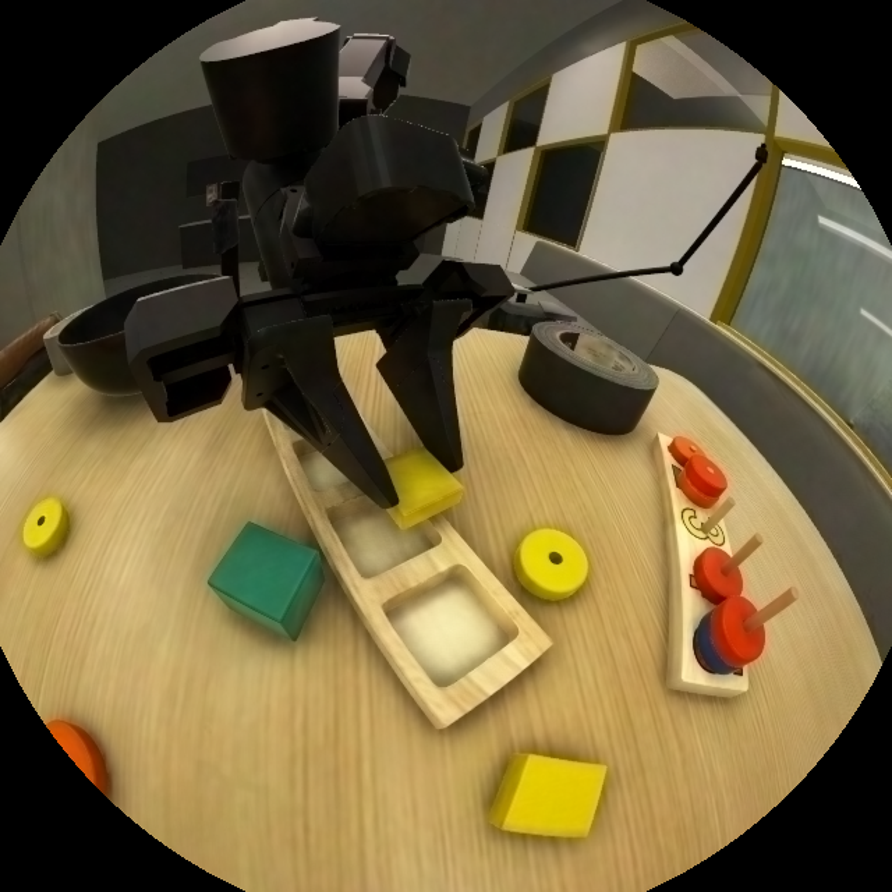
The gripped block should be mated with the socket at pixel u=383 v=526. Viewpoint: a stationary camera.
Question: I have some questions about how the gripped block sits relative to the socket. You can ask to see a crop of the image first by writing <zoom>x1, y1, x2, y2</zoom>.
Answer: <zoom>290, 390, 590, 690</zoom>
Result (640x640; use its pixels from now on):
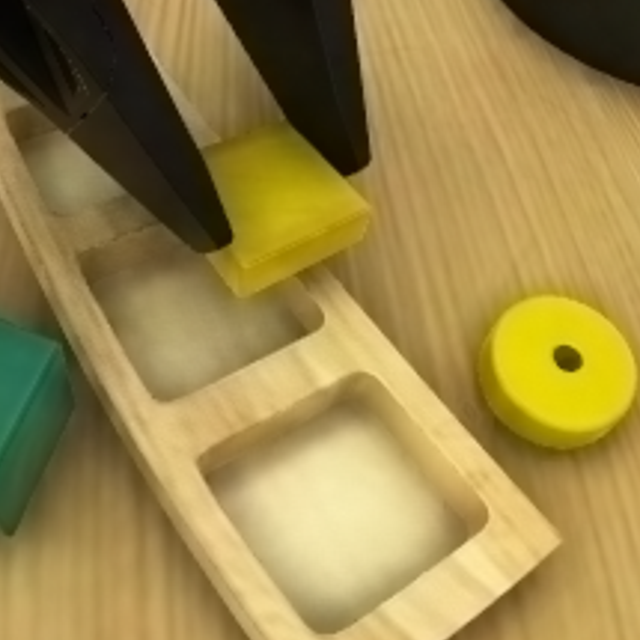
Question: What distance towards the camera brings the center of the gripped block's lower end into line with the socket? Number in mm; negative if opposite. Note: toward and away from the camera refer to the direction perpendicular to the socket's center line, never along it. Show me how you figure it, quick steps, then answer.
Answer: Lower end at [261, 219], socket at [198, 290]
Gap along the axis ≈ 5.8 mm
Pushed straight in, it lands at [258, 236]
Its miss has a component of 60.2 px away from the camera
Scale that way ≈ 3.73 px/mm
Offset = 60.2 / 3.73 = 16.1 mm
Final answer: +16.1
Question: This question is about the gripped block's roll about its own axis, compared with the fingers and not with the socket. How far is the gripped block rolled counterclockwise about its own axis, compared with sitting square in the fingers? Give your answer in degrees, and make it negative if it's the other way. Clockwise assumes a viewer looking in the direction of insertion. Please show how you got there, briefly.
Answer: Across its lower end, its midline runs from [196, 246] to [319, 194]
Square in the fingers, that would run from [201, 252] to [314, 189]
So it's rolled about 6° clockwise
Final answer: -6
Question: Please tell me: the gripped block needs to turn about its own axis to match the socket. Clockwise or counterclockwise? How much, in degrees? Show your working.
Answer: Across its lower end, its midline runs from [196, 246] to [319, 194]
Matched to the socket, that would run from [195, 244] to [321, 195]
So it's rolled about 2° counterclockwise
Final answer: clockwise, 2°
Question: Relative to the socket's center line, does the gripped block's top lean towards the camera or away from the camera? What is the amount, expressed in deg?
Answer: 0°
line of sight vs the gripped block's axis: 42°
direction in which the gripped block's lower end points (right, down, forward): [-0.18, 0.76, 0.63]
